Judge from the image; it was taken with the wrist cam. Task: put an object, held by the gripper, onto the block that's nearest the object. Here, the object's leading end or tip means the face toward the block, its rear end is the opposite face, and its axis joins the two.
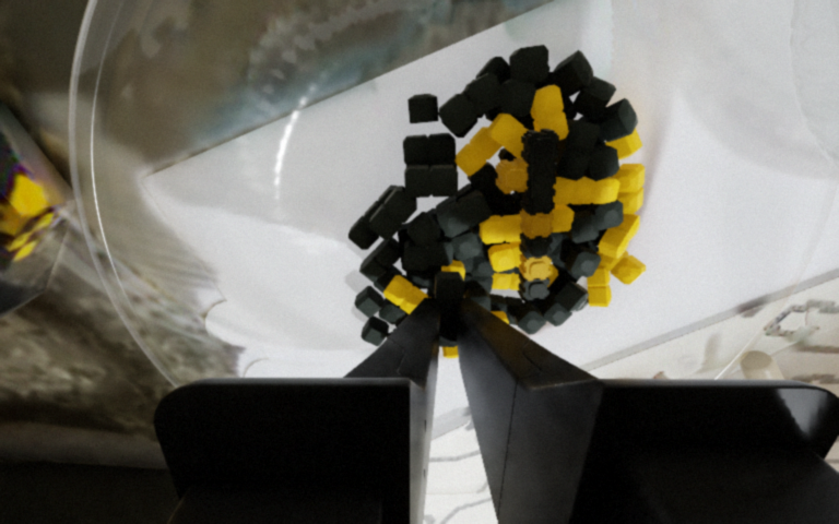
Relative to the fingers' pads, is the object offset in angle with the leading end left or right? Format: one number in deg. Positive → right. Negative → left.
0
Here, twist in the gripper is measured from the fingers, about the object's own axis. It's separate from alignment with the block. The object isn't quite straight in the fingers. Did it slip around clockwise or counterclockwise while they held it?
It slipped around clockwise, 2 degrees.
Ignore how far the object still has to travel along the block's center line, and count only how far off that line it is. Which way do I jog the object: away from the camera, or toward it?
toward
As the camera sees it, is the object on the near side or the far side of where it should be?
the far side
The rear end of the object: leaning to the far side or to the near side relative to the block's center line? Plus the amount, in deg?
Near side, 7 degrees
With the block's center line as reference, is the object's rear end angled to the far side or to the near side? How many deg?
Near side, 7 degrees
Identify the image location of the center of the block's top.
(452, 287)
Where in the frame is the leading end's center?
(446, 304)
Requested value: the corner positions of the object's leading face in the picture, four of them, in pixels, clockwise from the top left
(435, 270), (462, 272), (456, 336), (431, 335)
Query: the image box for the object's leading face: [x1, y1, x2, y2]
[431, 270, 462, 336]
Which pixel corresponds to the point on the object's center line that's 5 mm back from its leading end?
(447, 311)
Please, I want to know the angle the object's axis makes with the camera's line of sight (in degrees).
26 degrees
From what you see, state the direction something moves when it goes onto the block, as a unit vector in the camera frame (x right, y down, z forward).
[-0.02, -0.43, 0.90]
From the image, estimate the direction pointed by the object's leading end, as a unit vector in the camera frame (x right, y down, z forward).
[-0.01, -0.31, 0.95]
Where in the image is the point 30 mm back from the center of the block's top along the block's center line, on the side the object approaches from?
(464, 343)
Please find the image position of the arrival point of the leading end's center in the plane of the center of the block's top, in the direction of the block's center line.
(444, 293)
